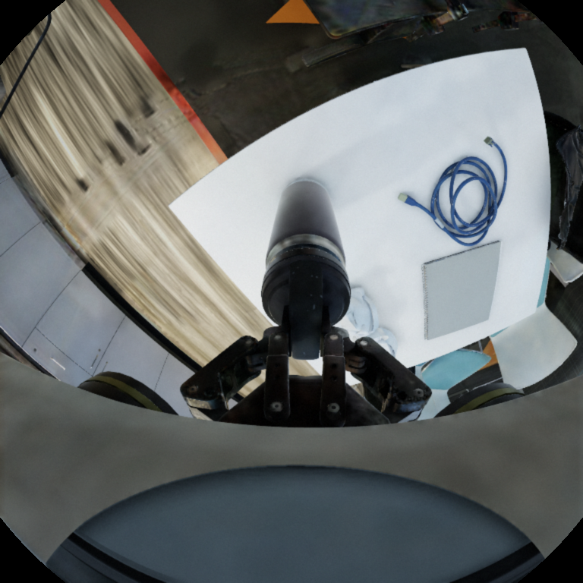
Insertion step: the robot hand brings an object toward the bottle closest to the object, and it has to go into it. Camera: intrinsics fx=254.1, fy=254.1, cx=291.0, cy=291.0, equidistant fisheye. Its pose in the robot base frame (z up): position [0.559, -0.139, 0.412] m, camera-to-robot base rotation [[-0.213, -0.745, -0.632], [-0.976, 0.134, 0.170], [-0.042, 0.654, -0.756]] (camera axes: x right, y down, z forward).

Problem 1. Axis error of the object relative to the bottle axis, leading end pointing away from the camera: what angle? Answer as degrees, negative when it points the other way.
0

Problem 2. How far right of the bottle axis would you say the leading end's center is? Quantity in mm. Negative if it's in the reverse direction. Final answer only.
0.3

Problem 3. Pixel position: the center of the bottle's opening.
(305, 277)

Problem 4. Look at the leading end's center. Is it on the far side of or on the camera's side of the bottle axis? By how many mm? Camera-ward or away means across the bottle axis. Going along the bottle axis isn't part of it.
9.8 mm to the camera's side

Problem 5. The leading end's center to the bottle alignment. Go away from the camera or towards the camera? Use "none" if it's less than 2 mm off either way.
away

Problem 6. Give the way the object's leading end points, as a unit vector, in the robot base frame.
[0.00, 0.00, -1.00]

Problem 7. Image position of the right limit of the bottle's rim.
(340, 277)

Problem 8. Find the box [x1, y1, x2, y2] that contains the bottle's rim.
[270, 246, 340, 302]

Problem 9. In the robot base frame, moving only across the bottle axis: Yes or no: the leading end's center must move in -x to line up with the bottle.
yes

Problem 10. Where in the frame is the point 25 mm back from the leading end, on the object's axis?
(306, 297)

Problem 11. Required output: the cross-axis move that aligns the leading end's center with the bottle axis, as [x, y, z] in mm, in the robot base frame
[-9.6, 2.0, 0.0]

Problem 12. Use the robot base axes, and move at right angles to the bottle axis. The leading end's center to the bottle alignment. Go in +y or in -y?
+y

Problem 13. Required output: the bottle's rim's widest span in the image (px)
70

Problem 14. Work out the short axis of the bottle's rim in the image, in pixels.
56

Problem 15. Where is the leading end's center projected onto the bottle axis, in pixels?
(305, 287)

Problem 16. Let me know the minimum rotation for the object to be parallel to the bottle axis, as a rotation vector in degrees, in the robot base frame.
[0, 0, 0]

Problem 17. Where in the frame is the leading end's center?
(306, 279)

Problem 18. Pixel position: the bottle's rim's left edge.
(270, 277)
